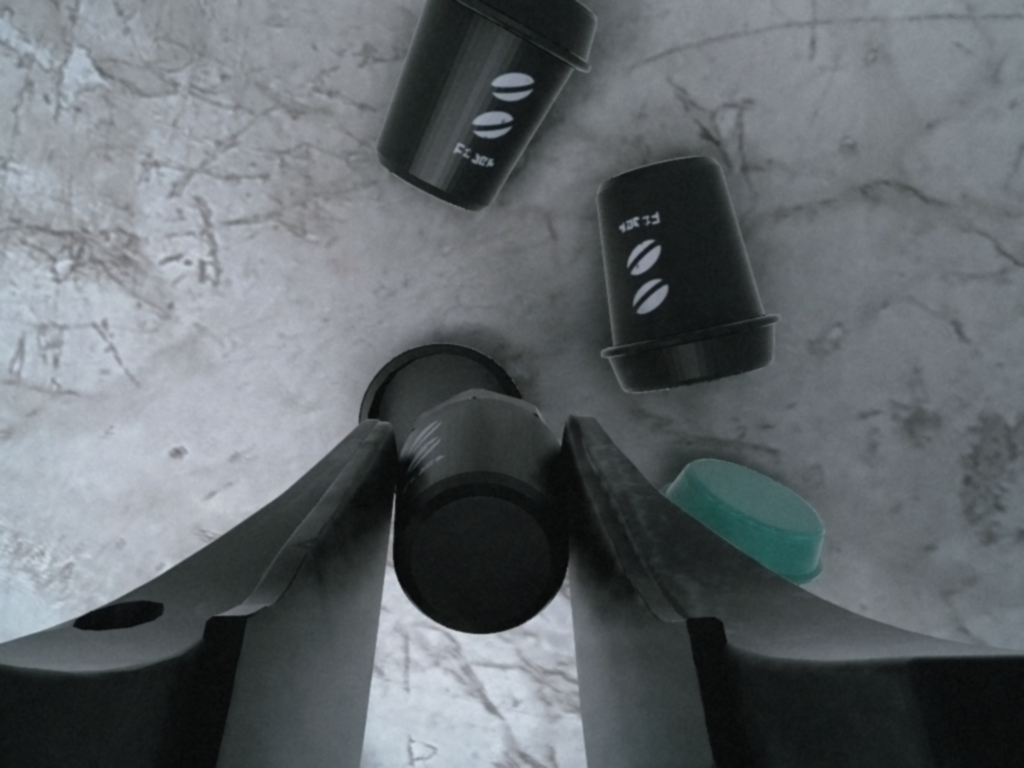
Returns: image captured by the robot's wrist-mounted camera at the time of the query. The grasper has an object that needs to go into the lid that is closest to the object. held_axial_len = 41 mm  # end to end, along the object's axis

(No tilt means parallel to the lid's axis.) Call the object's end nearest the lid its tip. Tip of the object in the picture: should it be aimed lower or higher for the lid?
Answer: lower

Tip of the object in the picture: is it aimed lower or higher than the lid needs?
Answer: higher

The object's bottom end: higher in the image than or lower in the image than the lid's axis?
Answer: Lower

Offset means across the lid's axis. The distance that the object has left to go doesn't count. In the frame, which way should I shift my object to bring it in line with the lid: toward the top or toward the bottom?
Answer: top

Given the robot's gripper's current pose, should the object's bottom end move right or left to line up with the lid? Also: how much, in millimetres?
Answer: 9 mm left

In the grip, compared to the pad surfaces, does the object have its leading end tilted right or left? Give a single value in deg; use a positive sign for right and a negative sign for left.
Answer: -1
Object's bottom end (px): (482, 465)
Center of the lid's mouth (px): (443, 427)
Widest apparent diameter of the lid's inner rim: 150 px
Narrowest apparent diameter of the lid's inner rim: 143 px
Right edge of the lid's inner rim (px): (518, 427)
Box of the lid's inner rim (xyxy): [367, 354, 517, 498]
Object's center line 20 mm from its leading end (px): (482, 505)
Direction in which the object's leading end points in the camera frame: [-0.03, -0.24, 0.97]

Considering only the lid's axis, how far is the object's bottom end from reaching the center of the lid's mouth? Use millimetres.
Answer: Unclear from nearly end-on: roughly 11 to 31 mm. A look from the side would settle it.
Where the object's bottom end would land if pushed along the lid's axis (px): (483, 432)
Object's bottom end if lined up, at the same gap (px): (435, 460)
